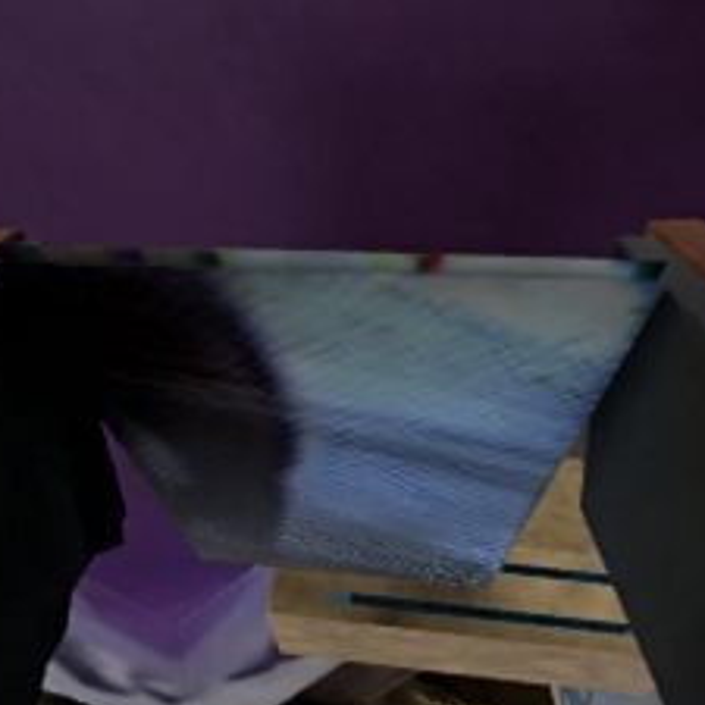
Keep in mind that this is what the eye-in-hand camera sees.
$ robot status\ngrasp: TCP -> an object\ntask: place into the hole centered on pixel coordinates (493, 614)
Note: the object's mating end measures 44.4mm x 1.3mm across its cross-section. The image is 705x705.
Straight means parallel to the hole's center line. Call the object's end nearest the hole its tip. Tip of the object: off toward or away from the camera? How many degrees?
Away, 5°
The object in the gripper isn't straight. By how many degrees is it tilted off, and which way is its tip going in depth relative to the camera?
5°, tip away from the camera
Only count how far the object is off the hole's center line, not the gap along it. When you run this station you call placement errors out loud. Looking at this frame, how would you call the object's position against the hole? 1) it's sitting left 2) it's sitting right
1
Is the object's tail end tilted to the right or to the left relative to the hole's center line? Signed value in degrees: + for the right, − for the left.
2
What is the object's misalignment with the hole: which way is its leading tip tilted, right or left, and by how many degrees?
Left, 2 degrees
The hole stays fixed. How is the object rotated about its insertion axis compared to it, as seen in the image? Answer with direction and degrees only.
counterclockwise 2 degrees
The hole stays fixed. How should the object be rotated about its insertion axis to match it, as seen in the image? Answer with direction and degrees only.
clockwise 2 degrees
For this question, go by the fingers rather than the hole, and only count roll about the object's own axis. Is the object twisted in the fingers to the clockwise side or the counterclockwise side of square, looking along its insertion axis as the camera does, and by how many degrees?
the clockwise side, 7 degrees
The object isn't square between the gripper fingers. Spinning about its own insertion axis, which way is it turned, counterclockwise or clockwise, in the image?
clockwise
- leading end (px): (347, 572)
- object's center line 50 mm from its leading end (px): (341, 465)
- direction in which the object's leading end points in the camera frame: [-0.05, 0.41, 0.91]
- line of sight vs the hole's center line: 17°
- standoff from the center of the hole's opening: 3.4 mm
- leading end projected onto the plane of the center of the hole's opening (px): (347, 578)
